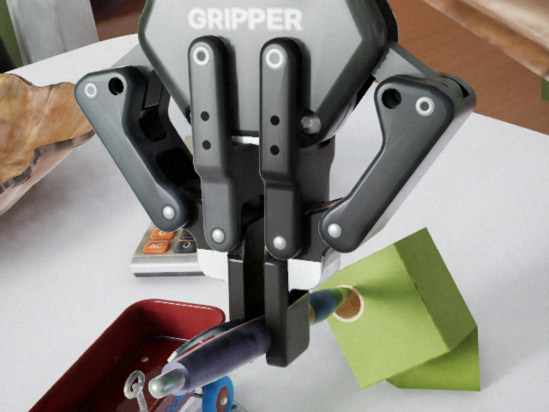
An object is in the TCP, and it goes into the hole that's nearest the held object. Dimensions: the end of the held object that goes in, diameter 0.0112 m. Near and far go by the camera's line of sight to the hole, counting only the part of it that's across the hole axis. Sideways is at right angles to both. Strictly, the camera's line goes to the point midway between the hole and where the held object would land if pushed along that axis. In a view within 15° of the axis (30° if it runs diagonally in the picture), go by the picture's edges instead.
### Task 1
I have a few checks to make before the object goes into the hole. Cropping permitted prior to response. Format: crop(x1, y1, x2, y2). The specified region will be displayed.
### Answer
crop(300, 240, 400, 340)
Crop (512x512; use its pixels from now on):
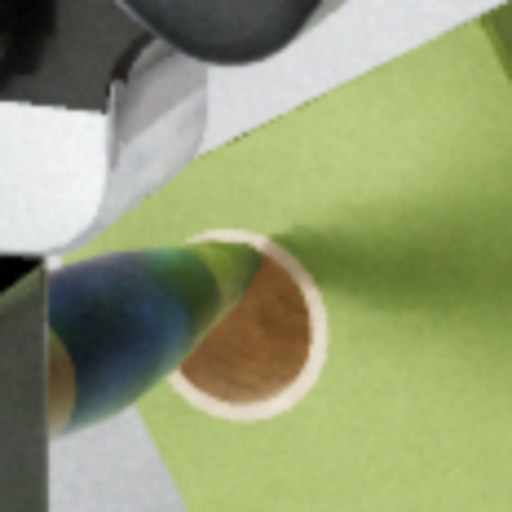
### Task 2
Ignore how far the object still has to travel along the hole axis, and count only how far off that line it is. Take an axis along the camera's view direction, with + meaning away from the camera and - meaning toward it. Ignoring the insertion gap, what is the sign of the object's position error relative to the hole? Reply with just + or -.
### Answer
-
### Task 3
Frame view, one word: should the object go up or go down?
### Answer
down
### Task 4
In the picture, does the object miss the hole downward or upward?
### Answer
It misses upward in the picture.
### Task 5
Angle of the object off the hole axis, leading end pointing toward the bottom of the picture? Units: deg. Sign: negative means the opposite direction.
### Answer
+1
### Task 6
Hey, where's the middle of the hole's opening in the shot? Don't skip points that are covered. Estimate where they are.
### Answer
[235, 325]
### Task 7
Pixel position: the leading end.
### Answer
[247, 258]
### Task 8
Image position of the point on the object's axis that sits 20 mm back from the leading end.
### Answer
[146, 309]
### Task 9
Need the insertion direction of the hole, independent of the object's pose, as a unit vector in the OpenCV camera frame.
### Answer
[0.44, -0.13, 0.89]
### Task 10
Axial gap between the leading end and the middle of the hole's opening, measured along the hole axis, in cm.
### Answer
0.2 cm
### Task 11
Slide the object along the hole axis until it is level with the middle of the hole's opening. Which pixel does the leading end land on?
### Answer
[258, 252]
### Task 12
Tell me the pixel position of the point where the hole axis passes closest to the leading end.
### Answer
[225, 331]
